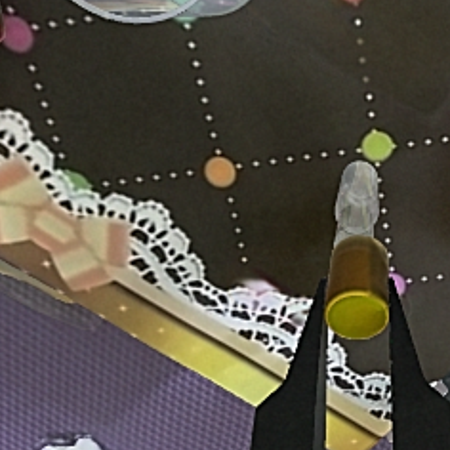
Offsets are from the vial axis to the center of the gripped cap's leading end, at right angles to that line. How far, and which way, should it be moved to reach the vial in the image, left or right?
2.0 mm left

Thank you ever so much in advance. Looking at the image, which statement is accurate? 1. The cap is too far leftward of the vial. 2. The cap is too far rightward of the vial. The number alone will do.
2

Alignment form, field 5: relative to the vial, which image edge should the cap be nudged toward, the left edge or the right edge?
Left edge

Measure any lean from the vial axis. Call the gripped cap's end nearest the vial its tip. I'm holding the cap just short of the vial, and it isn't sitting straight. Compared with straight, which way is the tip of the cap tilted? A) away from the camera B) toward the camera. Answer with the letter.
B

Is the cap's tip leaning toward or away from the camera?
It's leaning toward the camera.

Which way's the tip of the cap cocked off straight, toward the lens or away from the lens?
Toward
